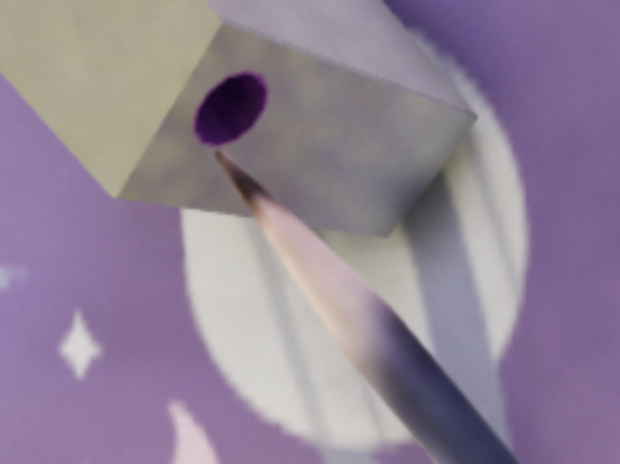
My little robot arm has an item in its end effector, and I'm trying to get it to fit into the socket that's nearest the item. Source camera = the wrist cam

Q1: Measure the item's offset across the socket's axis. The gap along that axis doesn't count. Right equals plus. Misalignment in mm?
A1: -3.9 mm

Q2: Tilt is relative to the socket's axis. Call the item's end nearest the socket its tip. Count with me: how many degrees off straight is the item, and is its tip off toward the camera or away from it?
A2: 3 degrees, toward the camera.
